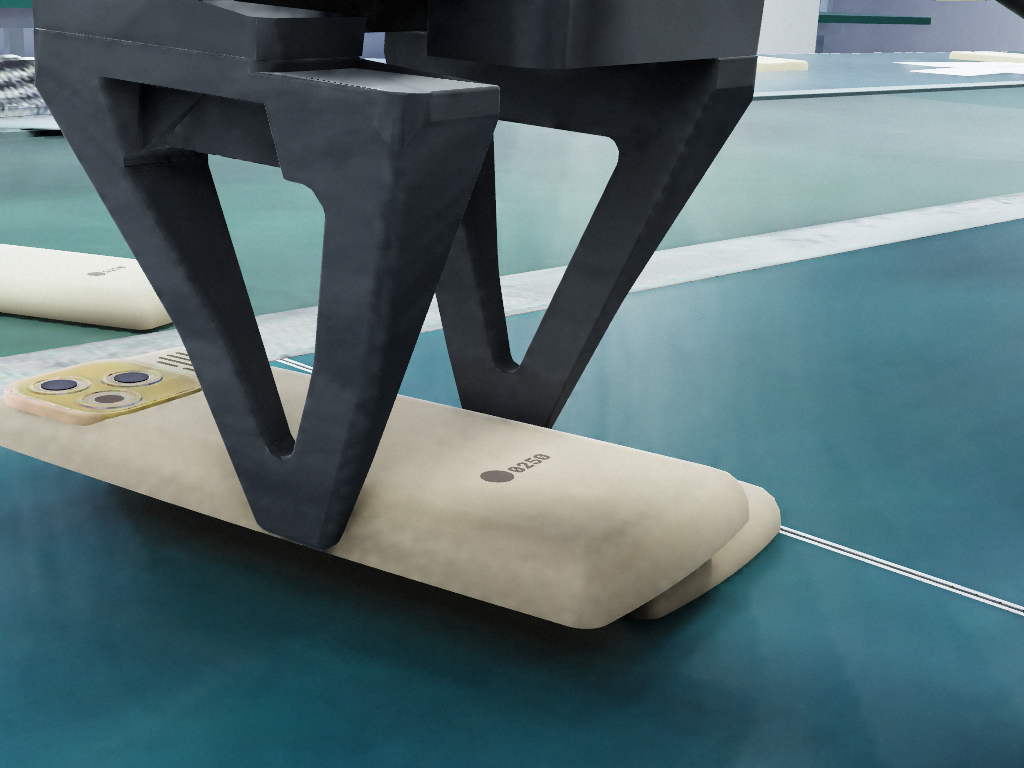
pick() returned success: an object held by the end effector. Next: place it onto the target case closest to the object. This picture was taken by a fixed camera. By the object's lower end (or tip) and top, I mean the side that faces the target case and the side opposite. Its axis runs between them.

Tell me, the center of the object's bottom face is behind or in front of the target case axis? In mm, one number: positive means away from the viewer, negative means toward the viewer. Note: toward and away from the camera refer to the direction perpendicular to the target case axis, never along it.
-30.7
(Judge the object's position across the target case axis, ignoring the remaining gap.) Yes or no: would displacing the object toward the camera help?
No
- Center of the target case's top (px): [418, 439]
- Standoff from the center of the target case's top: 3.4 mm
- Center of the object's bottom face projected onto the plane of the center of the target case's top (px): [342, 493]
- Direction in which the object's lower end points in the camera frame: [-0.03, 0.96, 0.28]
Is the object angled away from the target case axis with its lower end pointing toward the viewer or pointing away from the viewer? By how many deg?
0°
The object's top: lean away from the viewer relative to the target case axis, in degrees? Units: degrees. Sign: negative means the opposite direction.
0
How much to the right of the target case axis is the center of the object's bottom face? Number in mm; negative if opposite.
-14.0
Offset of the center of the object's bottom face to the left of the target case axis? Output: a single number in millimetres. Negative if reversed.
14.0
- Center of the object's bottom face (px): [342, 475]
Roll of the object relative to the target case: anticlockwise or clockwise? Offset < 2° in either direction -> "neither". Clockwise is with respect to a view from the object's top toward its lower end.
neither
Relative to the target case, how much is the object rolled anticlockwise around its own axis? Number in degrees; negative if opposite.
-1
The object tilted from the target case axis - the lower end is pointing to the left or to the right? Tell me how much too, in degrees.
Right, 1°
